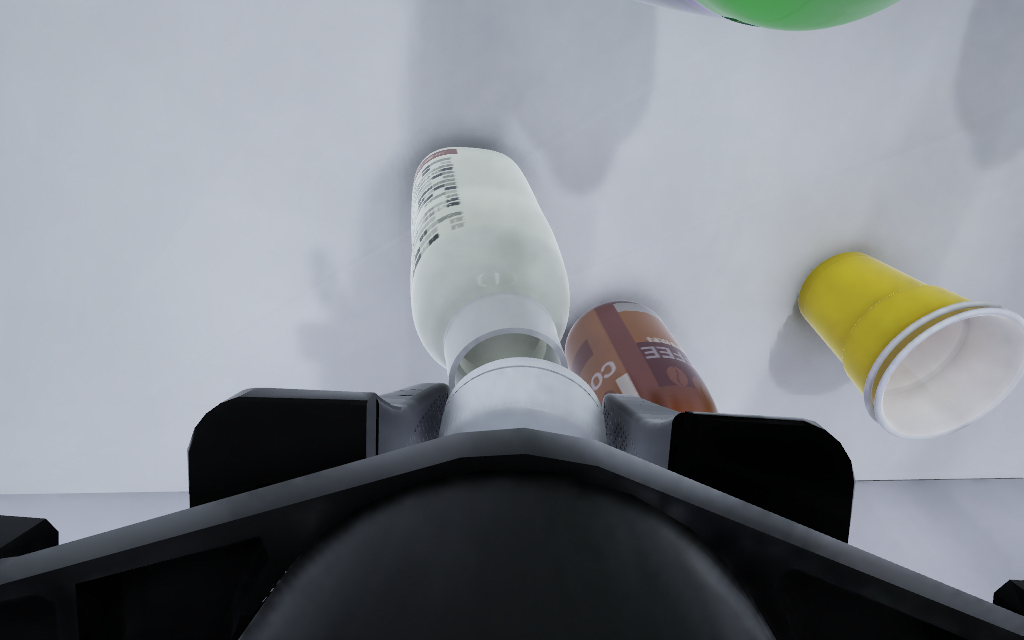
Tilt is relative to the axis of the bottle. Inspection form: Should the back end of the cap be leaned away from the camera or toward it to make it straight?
The back end should be leaned 6.1° away from the camera.
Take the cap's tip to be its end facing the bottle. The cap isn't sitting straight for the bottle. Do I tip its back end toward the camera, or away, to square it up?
Away
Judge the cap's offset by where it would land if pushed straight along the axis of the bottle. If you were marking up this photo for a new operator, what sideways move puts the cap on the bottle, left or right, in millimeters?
Left, 1 mm
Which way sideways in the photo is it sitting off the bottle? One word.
right
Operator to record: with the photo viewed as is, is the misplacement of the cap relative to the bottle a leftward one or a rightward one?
Rightward
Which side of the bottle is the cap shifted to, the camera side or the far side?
The camera side, 3 mm.
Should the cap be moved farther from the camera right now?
Yes
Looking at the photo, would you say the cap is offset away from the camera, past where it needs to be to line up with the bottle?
No
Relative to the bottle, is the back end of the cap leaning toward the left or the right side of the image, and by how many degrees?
Toward the left side, 10.5 degrees
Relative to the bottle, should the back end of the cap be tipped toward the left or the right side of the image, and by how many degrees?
Toward the right side, 10.5 degrees
